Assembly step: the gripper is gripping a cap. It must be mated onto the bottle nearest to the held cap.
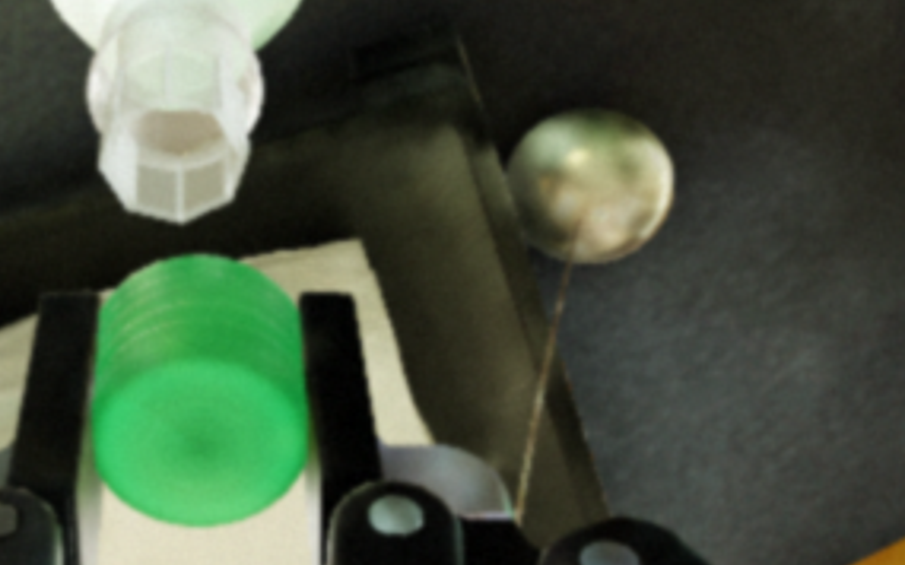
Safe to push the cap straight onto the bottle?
Not yet. Move the cap 3.2 mm left and 5.5 mm closer to the camera. Then push it straight on.
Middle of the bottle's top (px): (174, 159)
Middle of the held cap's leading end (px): (199, 335)
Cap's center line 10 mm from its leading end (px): (199, 394)
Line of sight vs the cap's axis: 39 degrees
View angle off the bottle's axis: 33 degrees
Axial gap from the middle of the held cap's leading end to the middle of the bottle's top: 28.9 mm
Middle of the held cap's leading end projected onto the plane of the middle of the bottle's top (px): (197, 194)
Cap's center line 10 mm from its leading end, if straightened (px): (200, 393)
